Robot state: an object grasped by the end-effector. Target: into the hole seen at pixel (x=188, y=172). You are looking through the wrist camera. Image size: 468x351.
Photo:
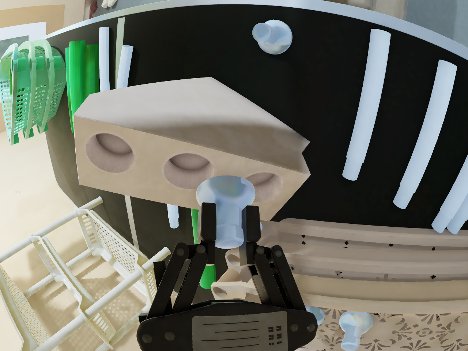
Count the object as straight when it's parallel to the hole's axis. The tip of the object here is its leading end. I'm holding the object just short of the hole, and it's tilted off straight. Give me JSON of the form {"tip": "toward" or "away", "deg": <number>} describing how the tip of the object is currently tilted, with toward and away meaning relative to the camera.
{"tip": "toward", "deg": 7.5}

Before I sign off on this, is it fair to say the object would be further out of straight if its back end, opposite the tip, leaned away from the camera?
Yes
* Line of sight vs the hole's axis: 45.7°
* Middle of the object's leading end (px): (225, 192)
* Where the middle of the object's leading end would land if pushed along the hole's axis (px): (223, 163)

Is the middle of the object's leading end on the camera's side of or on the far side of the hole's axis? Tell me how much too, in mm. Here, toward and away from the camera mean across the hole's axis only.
9 mm to the camera's side
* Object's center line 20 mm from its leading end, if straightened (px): (227, 220)
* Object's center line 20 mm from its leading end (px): (227, 222)
